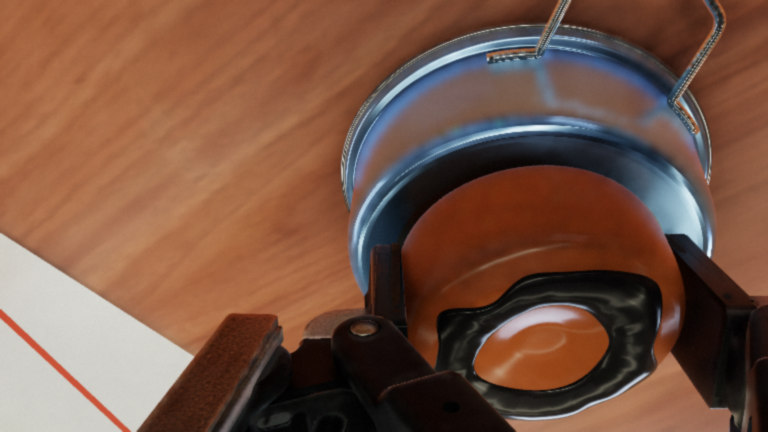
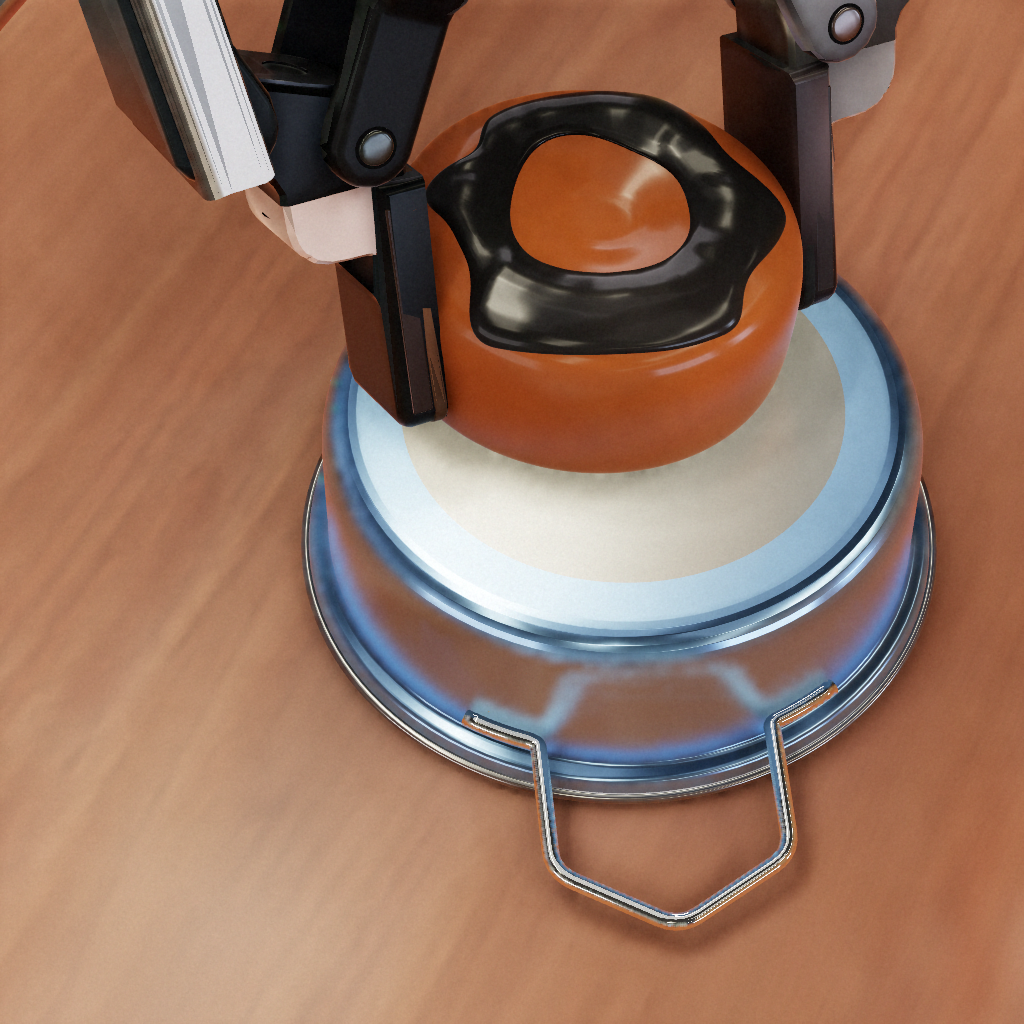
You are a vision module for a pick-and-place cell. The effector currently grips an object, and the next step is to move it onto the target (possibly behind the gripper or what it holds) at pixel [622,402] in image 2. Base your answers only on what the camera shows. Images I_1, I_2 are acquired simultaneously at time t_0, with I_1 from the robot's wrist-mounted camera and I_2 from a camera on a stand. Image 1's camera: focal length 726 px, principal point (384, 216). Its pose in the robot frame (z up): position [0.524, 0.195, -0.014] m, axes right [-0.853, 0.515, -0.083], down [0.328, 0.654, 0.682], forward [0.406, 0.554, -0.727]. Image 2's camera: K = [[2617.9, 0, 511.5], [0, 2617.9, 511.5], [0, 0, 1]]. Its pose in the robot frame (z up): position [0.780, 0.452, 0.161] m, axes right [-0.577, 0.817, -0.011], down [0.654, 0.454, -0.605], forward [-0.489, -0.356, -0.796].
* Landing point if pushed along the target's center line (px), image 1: (523, 241)
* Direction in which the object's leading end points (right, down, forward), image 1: [-0.01, -0.67, 0.74]
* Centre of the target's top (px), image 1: (526, 269)
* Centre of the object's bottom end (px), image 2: (583, 332)
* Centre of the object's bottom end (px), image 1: (525, 261)
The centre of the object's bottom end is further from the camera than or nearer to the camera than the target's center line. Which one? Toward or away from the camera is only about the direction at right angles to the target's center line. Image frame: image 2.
Further
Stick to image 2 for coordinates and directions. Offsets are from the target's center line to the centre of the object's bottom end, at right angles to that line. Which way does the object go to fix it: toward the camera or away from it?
Toward the camera, 7.8 mm.
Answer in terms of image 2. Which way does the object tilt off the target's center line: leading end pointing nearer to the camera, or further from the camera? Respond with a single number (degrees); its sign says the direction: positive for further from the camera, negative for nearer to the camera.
-3.6
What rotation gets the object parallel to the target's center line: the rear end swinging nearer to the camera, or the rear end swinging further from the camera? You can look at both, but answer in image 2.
Nearer
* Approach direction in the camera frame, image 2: [0.01, 0.61, 0.80]
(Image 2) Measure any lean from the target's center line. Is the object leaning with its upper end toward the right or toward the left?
Its upper end is leaning toward the right.
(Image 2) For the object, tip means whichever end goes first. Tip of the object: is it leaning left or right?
Left.
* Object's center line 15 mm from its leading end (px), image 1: (536, 311)
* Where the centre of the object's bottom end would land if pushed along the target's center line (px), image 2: (583, 360)
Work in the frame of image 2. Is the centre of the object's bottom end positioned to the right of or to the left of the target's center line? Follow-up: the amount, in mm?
Left, 5.9 mm
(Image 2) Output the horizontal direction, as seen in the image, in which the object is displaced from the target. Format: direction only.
left
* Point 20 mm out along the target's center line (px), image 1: (531, 335)
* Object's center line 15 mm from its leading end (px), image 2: (593, 258)
